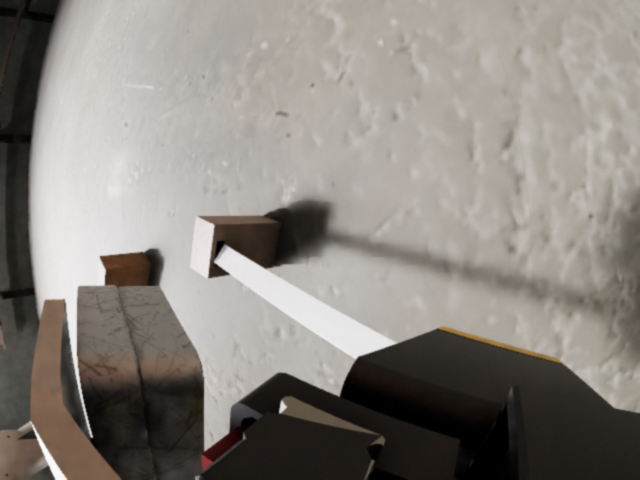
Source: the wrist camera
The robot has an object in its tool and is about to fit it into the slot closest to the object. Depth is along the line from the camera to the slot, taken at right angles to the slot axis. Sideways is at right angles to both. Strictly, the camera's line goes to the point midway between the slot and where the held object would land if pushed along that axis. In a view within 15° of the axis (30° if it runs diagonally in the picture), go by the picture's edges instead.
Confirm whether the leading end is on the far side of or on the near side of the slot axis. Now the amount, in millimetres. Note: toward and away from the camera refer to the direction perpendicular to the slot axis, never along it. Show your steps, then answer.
Leading end at [220, 253], slot at [219, 254]
Gap along the axis ≈ 0.9 mm
Pushed straight in, it lands at [219, 253]
Its miss has a component of 0.4 px to the near side
Scale that way ≈ 1.08 px/mm
Offset = 0.4 / 1.08 = 0.4 mm
Final answer: 0.4 mm to the near side
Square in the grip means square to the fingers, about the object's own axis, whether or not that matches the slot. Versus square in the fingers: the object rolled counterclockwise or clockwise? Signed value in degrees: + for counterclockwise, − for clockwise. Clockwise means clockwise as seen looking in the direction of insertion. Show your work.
Across its leading end, its midline runs from [214, 262] to [225, 244]
Square in the fingers, that would run from [219, 263] to [221, 243]
So it's rolled about 28° clockwise
Final answer: -28
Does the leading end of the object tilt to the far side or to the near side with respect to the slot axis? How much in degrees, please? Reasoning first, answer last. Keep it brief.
If it were straight, the object would be seen about 42° from end-on
It's seen about 33° from end-on
Its tail end leans 42 - 33 = 9° to the near side, so its leading end points to the far side
Final answer: 9 degrees to the far side
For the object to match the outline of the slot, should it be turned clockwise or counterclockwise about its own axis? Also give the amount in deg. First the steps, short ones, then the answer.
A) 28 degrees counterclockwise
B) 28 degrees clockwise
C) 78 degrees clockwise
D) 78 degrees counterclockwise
Across its leading end, its midline runs from [214, 262] to [225, 244]
Matched to the slot, that would run from [219, 263] to [221, 243]
So it's rolled about 28° clockwise
Final answer: A
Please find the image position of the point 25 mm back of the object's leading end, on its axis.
[238, 265]
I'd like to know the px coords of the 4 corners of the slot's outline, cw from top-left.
[217, 240], [225, 240], [221, 266], [213, 267]
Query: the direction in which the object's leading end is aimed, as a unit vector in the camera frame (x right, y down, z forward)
[-0.68, -0.27, 0.68]
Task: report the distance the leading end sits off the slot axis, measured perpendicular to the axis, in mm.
0.7
